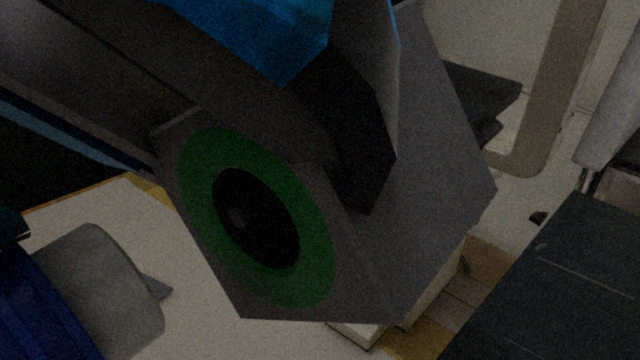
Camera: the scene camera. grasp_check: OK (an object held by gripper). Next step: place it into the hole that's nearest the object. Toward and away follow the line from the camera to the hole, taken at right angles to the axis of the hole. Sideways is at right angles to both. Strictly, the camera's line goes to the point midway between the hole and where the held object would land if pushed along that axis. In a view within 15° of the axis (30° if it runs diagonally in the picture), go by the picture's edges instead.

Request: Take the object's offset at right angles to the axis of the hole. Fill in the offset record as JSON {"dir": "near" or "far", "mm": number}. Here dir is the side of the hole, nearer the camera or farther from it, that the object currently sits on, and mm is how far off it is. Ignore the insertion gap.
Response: {"dir": "far", "mm": 4}

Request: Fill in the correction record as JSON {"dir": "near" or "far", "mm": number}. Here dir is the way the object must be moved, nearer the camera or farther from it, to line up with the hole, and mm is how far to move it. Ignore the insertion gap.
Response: {"dir": "near", "mm": 4}

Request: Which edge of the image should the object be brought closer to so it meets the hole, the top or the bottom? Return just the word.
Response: bottom

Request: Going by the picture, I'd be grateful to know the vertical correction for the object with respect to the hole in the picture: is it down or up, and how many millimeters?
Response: Down, 8 mm

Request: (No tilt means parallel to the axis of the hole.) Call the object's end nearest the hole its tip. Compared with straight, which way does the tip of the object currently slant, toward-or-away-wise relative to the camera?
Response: Toward the camera

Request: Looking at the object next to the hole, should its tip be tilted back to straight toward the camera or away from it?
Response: Its tip should be tilted back away from the camera.
